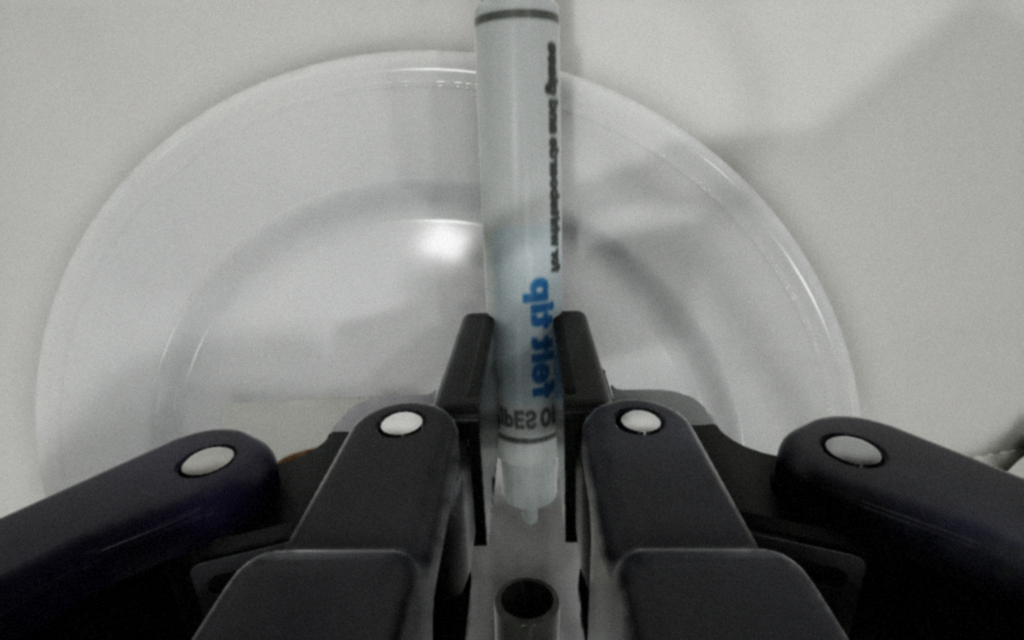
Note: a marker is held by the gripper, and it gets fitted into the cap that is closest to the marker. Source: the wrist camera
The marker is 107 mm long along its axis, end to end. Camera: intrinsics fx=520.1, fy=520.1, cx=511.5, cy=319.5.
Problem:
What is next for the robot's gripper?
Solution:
Swing the marker's tail end 7° further from the camera, pivoting on its leading end. Move the marker 0.8 mm to the left and 3.4 mm further from the camera. Then push it straight in.
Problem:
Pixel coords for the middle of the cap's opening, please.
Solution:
(527, 598)
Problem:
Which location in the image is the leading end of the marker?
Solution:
(530, 522)
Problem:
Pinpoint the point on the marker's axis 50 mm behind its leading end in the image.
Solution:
(524, 298)
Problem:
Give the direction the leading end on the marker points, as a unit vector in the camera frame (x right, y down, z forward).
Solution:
[0.03, 0.95, 0.31]
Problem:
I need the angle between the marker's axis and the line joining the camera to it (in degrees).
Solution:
51°
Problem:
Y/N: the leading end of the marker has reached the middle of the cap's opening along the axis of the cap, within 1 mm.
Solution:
no
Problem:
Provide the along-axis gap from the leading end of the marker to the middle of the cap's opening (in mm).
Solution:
21.5 mm
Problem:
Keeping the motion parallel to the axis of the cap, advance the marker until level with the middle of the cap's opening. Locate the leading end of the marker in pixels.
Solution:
(530, 610)
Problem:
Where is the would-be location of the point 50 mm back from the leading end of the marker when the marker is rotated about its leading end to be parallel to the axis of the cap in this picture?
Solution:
(530, 291)
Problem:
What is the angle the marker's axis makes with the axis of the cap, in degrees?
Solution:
7°
